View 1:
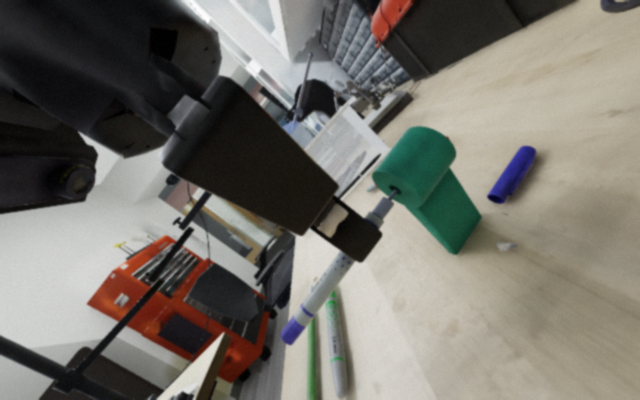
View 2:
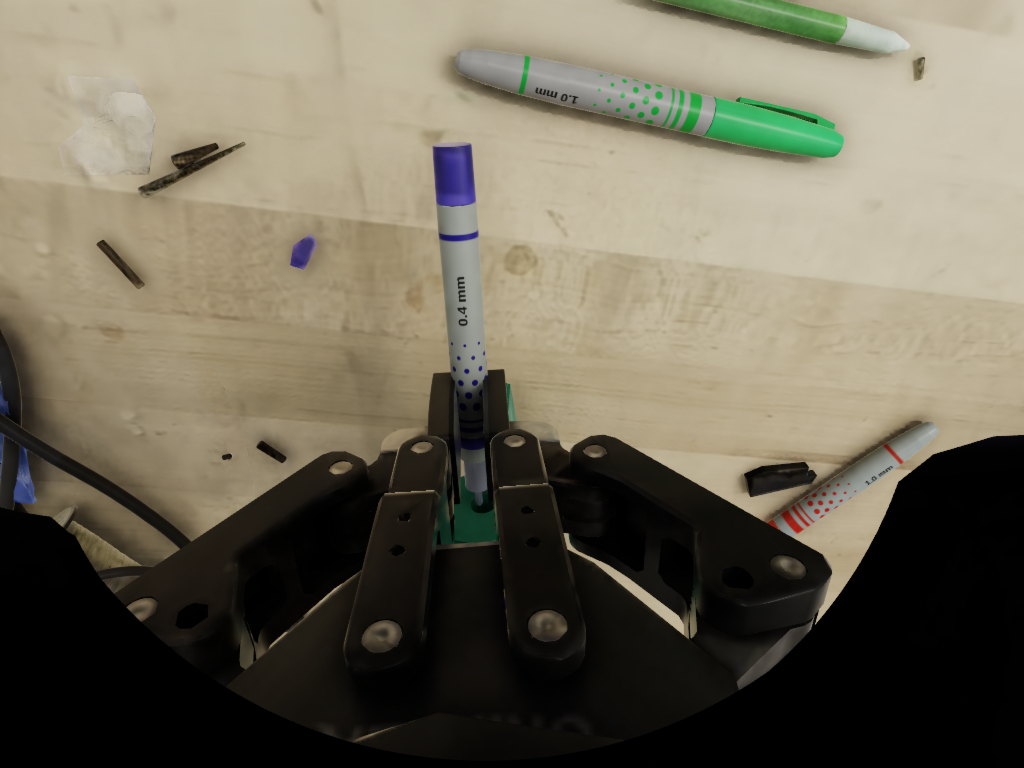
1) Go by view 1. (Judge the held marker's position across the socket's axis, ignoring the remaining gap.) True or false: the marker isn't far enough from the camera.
True

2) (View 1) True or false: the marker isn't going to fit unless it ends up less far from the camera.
False

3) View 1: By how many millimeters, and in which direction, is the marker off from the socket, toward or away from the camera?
1.5 mm toward the camera

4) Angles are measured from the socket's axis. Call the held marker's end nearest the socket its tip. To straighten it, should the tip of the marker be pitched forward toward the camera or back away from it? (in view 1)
The tip should be pitched back away from the camera.
